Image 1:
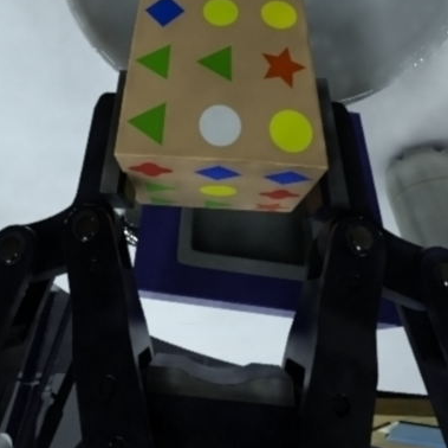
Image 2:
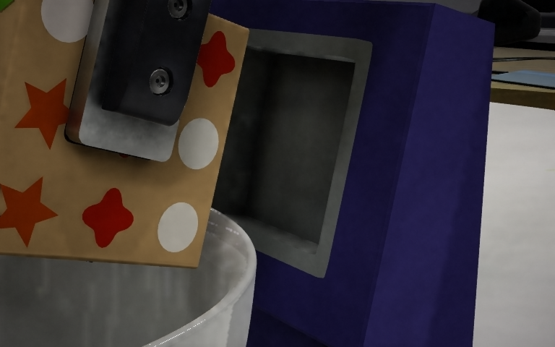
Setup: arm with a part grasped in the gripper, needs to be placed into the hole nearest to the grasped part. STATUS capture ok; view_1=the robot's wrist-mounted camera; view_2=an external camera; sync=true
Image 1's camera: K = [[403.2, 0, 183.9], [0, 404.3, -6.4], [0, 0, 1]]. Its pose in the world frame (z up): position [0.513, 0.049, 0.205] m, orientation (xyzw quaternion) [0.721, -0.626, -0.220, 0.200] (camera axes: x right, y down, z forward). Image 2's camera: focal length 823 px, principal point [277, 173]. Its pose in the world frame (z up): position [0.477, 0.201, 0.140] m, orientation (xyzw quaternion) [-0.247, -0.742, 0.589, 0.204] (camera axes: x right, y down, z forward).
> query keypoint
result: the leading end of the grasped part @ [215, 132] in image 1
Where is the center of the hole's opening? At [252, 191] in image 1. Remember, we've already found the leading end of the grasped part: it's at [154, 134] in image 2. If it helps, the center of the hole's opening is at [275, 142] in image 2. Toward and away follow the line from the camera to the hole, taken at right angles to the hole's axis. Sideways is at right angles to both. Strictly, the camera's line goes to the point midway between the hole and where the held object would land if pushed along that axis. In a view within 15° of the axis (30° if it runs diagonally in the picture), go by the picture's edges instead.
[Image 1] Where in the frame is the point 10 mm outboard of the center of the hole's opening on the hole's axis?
[256, 184]
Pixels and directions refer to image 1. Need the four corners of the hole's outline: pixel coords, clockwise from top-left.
[199, 127], [303, 142], [316, 268], [189, 250]
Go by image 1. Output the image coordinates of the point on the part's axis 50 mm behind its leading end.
[218, 70]
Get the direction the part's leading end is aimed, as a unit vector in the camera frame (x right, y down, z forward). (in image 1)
[0.04, 0.63, 0.77]
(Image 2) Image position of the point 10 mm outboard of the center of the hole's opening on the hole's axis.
[250, 138]
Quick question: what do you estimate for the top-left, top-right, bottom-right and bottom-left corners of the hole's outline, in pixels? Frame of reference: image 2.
[240, 44], [357, 58], [316, 256], [208, 211]
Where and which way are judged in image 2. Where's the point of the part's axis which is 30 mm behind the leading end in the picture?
[45, 111]
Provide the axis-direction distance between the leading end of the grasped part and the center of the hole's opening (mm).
59.7 mm
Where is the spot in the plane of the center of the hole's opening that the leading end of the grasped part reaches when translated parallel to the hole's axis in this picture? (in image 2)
[334, 159]
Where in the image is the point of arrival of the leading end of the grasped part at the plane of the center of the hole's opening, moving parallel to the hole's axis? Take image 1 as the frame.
[196, 182]
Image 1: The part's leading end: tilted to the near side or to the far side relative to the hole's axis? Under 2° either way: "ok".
far side
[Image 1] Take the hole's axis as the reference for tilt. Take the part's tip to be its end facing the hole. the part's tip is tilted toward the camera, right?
no
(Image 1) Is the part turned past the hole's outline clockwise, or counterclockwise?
counterclockwise
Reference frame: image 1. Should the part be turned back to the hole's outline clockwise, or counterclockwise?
clockwise
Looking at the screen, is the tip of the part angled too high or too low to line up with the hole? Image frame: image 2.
Too low
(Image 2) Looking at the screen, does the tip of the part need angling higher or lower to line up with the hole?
Higher
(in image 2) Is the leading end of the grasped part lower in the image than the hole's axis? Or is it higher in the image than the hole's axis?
lower
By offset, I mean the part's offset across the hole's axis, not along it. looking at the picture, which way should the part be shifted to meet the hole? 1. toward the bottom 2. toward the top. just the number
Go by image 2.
2
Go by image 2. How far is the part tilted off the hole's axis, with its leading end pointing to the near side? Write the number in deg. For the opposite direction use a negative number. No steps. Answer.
-8.3
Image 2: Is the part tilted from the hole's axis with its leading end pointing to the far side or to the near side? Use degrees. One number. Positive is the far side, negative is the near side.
+8.3
